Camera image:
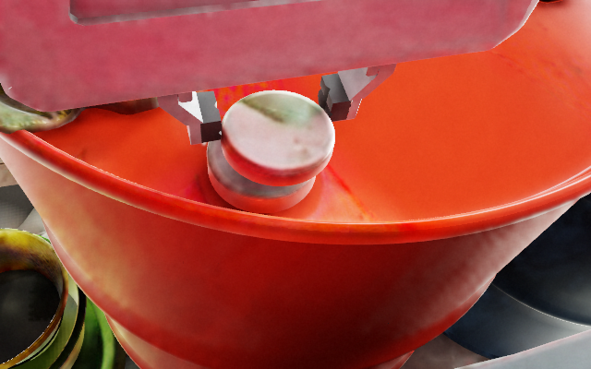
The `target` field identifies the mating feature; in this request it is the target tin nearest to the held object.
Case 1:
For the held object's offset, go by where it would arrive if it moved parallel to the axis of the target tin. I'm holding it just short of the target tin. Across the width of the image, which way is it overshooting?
To the right.
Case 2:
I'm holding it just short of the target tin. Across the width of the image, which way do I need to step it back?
To the left.
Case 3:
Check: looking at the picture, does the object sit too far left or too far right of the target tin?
Too far right
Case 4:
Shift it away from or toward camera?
Away
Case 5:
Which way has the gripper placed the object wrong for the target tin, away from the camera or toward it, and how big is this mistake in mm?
Toward the camera, 1.6 mm.
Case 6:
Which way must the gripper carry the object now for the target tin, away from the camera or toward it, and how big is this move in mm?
Away from the camera, 1.6 mm.
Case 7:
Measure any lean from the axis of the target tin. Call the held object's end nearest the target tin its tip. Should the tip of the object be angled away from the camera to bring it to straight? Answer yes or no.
yes
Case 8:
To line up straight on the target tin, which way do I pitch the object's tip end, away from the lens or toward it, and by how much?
Away from the lens, 3°
